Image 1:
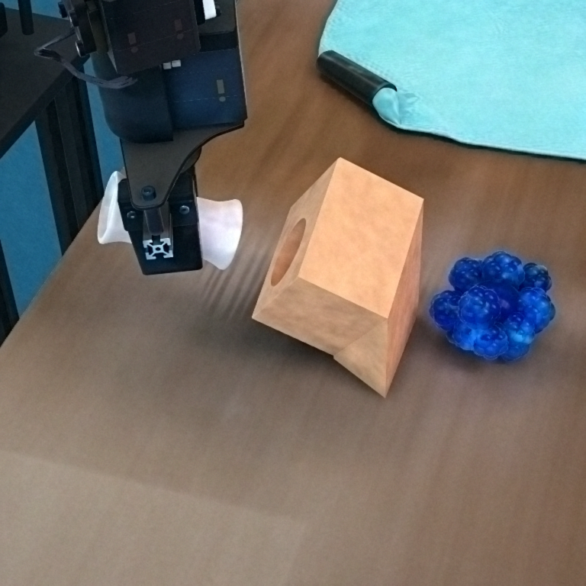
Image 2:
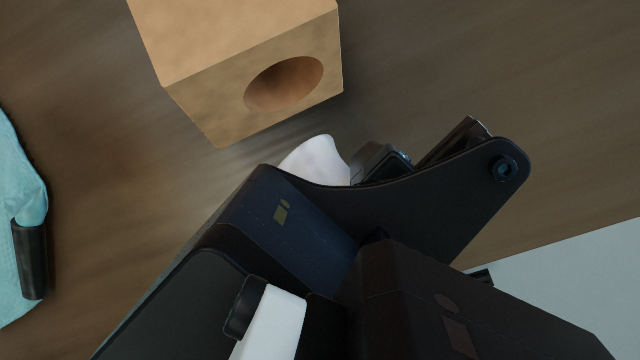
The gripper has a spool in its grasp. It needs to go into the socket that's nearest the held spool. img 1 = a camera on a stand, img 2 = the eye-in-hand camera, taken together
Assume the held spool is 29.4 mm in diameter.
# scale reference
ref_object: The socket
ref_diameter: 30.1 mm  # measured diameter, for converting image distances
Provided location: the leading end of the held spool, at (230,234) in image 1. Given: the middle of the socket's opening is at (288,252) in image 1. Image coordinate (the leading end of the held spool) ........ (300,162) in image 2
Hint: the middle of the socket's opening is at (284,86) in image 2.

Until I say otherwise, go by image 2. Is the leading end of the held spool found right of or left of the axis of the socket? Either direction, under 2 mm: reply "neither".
Left
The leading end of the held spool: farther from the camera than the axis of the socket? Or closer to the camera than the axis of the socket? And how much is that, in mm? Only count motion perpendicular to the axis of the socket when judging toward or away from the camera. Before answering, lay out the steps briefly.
Image 2: leading end at (300,162), socket at (284,86)
Image 1: leading end at (230,234), socket at (288,252)
Let g be the gap along the axis, d the offset away from image 2's camera, and s the offset to the right in image 2
s ≈ -6.8 mm
In image 2 it looks 27.2 mm out along the axis: 0.87 g + 0.49 d + 0.01 s = 27.2
In image 1 it looks 3.7 mm across the axis (down is positive): 0.51 d + 0.86 s = 3.7
Solving: g = 20.8 mm, d = 18.7 mm
Answer: Farther, 18.7 mm
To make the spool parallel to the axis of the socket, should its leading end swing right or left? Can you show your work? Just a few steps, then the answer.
Leading end at (300,162)
10 mm back along its center line: (317,181)
If it were straight, that would be at (312,185)
The difference has a component of 6.6 px right
At about 2.73 px/mm, that's 6.6 / 2.73 = 2.4 mm
Its rear end leans asin(2.4 / 10) = 14° that way, so its leading end points left
Answer: Right
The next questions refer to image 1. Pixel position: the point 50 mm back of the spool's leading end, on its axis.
(112,208)
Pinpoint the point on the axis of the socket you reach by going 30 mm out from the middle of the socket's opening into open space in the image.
(220,220)
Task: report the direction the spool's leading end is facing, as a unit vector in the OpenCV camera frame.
[0.93, 0.20, 0.32]
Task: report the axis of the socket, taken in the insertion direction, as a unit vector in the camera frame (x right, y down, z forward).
[0.88, 0.41, 0.22]
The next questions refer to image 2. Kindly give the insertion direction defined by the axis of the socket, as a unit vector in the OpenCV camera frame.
[-0.43, -0.86, 0.29]
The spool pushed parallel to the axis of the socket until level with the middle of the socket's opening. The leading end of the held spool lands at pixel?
(278,116)
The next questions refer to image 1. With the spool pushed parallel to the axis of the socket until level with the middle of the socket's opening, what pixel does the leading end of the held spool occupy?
(275,256)
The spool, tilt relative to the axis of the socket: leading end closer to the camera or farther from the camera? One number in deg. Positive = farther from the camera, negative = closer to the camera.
+7
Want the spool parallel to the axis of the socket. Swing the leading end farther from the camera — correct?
No
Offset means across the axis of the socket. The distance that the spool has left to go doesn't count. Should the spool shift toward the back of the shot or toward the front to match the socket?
Toward the front
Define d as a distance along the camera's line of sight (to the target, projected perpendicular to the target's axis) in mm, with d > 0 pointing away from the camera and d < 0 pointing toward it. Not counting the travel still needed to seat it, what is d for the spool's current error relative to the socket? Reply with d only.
19.6
